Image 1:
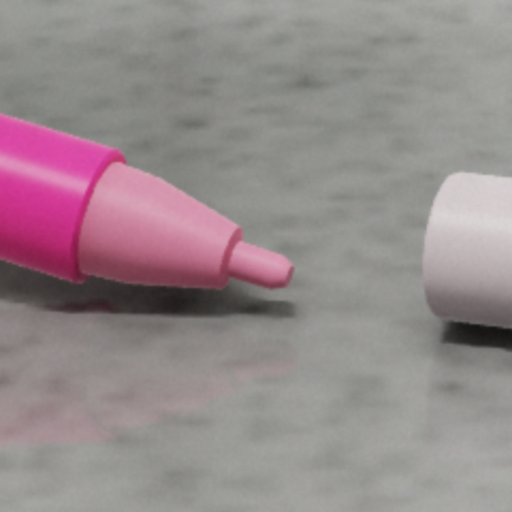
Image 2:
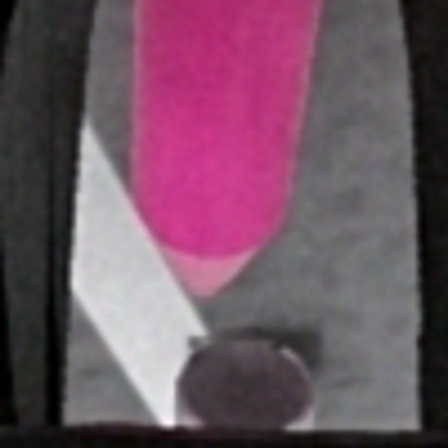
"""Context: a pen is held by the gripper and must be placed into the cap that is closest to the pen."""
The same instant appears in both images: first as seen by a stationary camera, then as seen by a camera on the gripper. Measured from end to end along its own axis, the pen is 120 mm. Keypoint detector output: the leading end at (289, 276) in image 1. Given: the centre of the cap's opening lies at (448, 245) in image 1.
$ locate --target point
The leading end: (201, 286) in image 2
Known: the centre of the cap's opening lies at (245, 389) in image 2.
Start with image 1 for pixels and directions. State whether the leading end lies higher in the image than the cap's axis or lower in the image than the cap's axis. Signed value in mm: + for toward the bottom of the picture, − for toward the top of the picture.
5.5

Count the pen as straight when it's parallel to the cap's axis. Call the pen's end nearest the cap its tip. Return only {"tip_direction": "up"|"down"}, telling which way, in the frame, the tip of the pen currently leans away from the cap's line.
{"tip_direction": "down"}

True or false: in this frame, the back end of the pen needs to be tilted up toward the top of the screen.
False

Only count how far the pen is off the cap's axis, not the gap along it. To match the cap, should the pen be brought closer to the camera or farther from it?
Farther

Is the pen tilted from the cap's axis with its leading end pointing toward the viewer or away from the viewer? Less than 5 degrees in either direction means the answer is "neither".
Away

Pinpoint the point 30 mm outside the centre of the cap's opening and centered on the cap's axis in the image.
(195, 214)

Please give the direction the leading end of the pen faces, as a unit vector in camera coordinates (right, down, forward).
[0.91, 0.30, -0.27]

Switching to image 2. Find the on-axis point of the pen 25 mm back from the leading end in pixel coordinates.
(210, 183)

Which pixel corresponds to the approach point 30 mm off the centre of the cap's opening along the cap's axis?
(258, 236)

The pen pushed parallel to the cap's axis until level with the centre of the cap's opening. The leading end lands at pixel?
(197, 368)

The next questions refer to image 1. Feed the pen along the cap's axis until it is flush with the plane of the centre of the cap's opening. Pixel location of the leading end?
(433, 294)
